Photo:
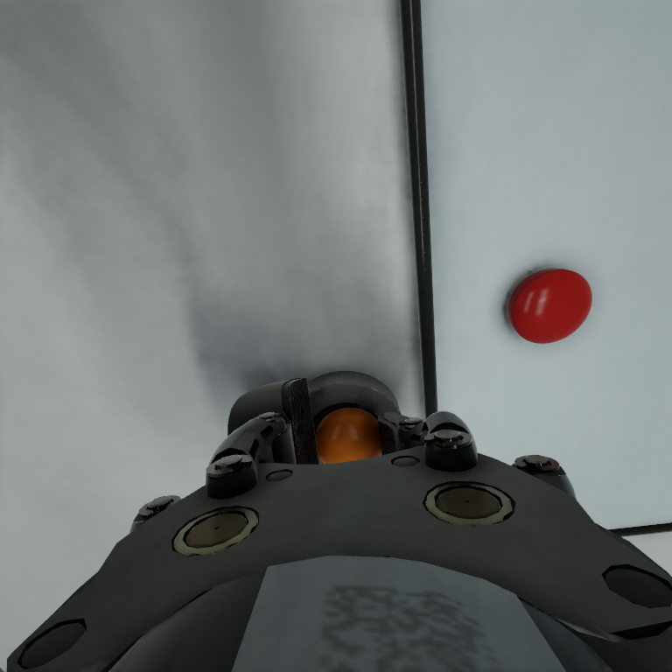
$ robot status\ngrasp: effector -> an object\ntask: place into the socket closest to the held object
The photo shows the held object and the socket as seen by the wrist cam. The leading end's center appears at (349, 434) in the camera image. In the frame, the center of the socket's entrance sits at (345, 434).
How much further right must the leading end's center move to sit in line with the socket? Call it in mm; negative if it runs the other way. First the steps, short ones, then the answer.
Leading end at (349, 434), socket at (345, 434)
Gap along the axis ≈ 2.5 mm
Pushed straight in, it lands at (348, 430)
Its miss has a component of 3.6 px right
Scale that way ≈ 2.22 px/mm
Offset = 3.6 / 2.22 = 1.6 mm
Answer: -1.6

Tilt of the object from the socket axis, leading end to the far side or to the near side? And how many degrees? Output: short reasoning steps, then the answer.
Leading end at (349, 434)
10 mm back along its center line: (350, 450)
If it were straight, that would be at (350, 450)
The difference has a component of 0.3 px to the near side
At about 1.88 px/mm, that's 0.3 / 1.88 = 0.2 mm
Its rear end leans asin(0.2 / 10) = 1° that way, so its leading end points to the far side
Answer: far side, 1°

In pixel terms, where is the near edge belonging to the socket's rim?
(343, 402)

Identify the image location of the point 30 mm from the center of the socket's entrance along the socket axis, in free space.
(348, 487)

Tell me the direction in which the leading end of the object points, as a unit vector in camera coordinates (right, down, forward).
[-0.02, -0.39, 0.92]
